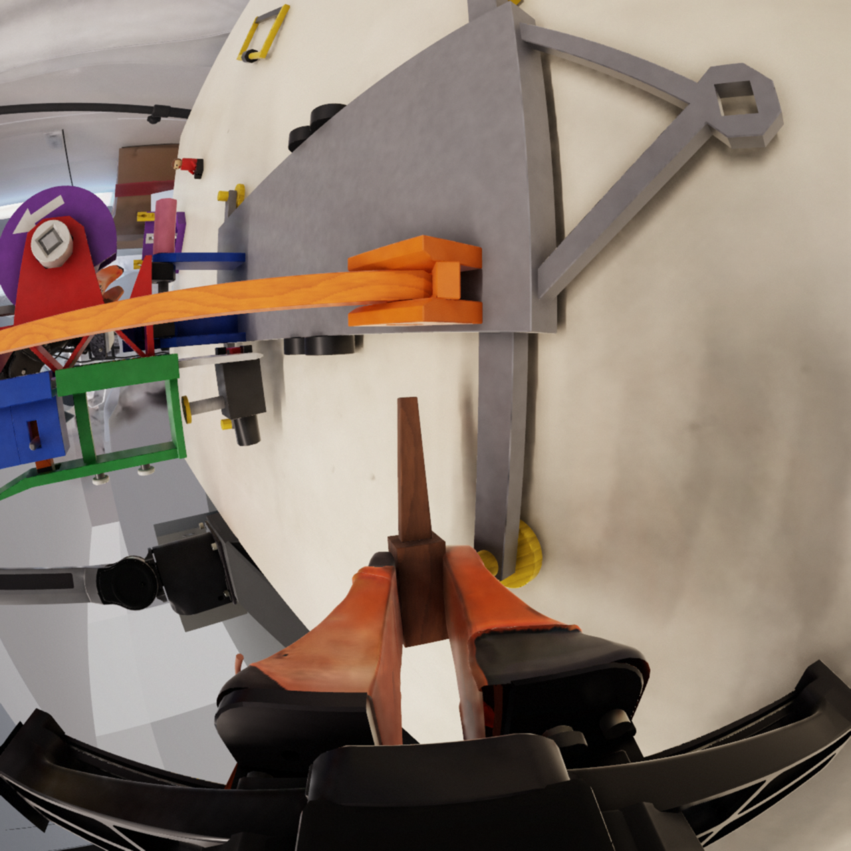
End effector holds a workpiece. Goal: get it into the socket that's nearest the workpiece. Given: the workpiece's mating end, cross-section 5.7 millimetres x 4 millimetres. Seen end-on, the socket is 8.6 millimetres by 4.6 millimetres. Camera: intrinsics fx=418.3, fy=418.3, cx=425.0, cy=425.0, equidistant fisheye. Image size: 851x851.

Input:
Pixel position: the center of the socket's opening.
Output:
(404, 324)

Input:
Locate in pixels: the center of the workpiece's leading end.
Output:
(407, 397)

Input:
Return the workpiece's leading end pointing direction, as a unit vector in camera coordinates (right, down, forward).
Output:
[-0.05, -1.00, -0.04]

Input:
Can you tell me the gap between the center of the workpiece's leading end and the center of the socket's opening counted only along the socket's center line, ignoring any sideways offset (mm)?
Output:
20

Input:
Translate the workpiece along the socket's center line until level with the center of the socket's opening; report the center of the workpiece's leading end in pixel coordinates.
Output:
(404, 324)

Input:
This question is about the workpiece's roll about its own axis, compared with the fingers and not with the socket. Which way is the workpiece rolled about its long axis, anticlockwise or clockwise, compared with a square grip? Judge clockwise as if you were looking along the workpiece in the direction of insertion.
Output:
Clockwise

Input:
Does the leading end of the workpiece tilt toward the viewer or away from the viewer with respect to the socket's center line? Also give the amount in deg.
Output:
9.7° away

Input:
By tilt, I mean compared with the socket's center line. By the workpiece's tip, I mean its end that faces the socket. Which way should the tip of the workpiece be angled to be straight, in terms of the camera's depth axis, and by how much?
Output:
Toward the camera, 9.7°

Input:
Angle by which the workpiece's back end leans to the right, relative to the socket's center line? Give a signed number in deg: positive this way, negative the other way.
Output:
1.2

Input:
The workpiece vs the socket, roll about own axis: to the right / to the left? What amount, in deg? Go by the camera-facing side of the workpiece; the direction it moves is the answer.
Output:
15.0° right

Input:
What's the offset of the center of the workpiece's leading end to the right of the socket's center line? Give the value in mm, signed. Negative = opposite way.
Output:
0

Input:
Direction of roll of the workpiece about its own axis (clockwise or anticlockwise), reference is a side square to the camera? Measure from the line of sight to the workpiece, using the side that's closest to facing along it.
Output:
Clockwise
